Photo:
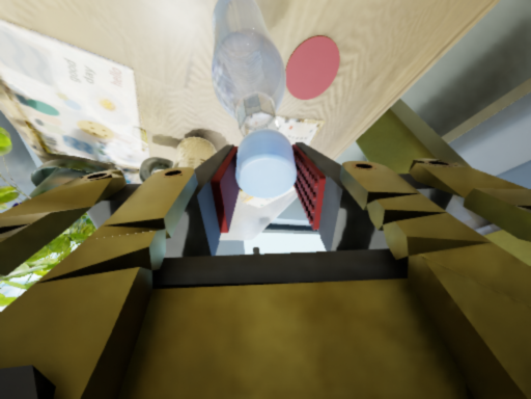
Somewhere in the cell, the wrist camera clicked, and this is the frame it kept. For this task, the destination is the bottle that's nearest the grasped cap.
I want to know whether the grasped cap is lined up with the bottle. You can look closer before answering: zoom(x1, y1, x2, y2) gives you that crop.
zoom(220, 90, 340, 210)
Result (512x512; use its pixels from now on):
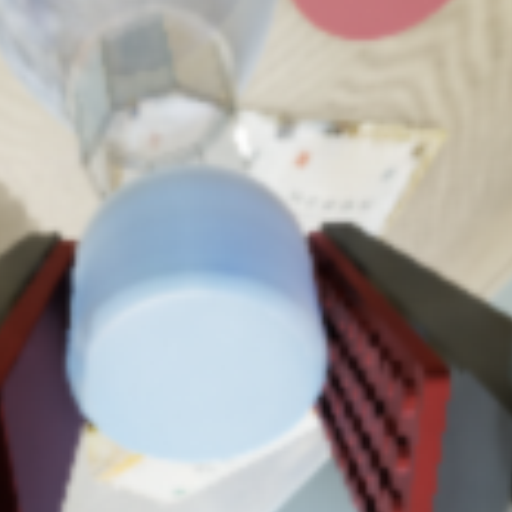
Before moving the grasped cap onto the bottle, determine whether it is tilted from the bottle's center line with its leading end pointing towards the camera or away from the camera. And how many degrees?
9° away
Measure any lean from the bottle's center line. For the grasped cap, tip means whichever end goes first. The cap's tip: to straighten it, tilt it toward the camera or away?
Toward, by 9°.
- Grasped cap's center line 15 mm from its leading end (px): (196, 344)
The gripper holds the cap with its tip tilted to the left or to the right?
The tip is tilted to the right.
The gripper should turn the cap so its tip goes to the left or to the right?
So the tip goes to the left.
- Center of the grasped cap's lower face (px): (192, 270)
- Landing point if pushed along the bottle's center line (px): (170, 166)
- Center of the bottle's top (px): (168, 166)
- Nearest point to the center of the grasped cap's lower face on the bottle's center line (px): (189, 270)
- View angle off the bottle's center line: 37°
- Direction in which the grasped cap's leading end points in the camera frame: [-0.04, -0.77, 0.63]
